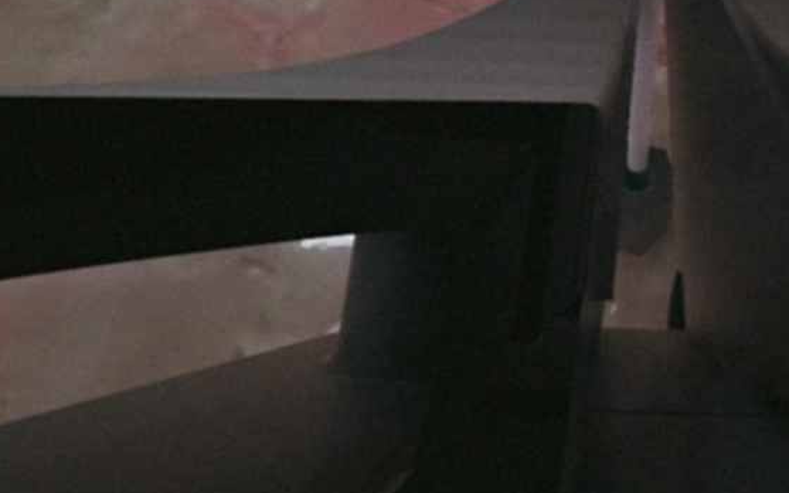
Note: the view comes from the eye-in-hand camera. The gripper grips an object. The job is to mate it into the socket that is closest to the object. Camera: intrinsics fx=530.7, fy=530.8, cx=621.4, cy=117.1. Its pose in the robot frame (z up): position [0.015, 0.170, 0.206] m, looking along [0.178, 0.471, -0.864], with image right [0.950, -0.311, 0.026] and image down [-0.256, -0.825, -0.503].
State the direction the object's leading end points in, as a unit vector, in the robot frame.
[-0.05, -0.16, -0.99]

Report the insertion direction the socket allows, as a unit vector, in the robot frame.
[0.00, 0.00, -1.00]

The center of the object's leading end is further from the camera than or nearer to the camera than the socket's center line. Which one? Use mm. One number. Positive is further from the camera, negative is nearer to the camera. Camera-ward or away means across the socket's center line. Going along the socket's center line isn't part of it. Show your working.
Leading end at (636, 167), socket at (636, 176)
Gap along the axis ≈ 3.1 mm
Pushed straight in, it lands at (636, 171)
Its miss has a component of 5.0 px further from the camera
Scale that way ≈ 2.77 px/mm
Offset = 5.0 / 2.77 = 1.8 mm
Final answer: 1.8

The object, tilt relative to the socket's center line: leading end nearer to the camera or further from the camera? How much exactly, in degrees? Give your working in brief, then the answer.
If it were straight, the object would be seen about 25° from end-on
It's seen about 35° from end-on
Its top leans 35 - 25 = 10° further from the camera, so its leading end points nearer to the camera
Final answer: nearer, 10°

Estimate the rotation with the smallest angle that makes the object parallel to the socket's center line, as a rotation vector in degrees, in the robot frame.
[9, -3, 0]

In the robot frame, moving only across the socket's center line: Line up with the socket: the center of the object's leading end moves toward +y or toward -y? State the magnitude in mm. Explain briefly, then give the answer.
Move to the right ≈ 0.3 mm, along [0.90, -0.43, 0.00]
Move further from the camera ≈ -1.8 mm, along [0.43, 0.90, 0.00]
y: 0.3 × -0.43 + -1.8 × 0.9 = -1.7 mm
Final answer: -y, 1.7 mm
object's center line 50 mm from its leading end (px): (645, 56)
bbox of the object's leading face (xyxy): [628, 161, 645, 174]
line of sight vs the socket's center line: 24°
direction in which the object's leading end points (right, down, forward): [-0.02, 0.64, 0.77]
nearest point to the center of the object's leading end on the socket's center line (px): (637, 173)
